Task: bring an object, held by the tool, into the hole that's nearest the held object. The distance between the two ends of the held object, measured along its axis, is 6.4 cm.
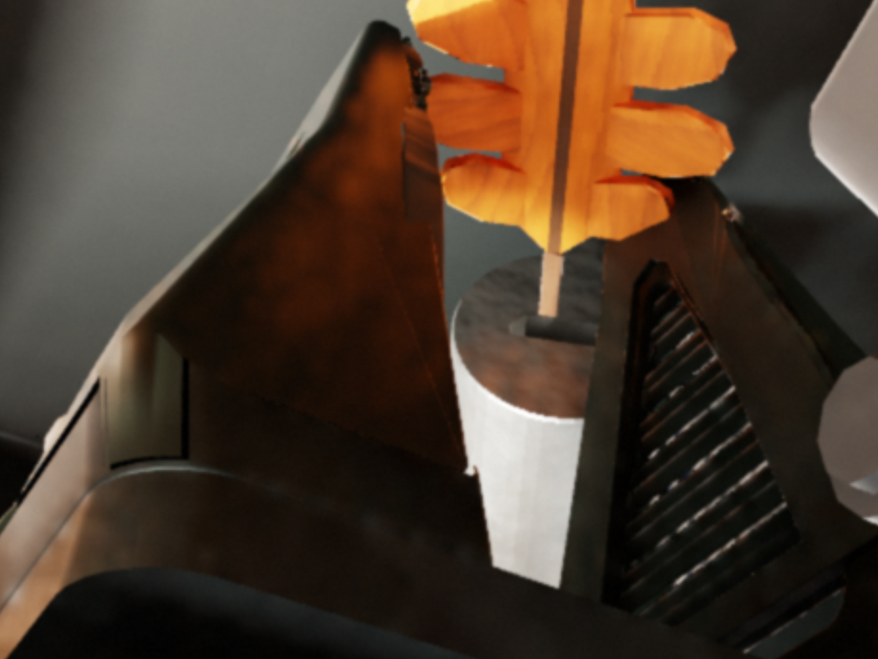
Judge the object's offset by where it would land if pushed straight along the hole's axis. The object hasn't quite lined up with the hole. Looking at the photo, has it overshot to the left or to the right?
It has overshot to the left.

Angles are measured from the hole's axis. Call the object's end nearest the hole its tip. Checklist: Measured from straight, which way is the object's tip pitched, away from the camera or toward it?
The tip is pitched 9° away from the camera.

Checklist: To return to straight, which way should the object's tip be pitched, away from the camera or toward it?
The tip should be pitched 9° toward the camera.
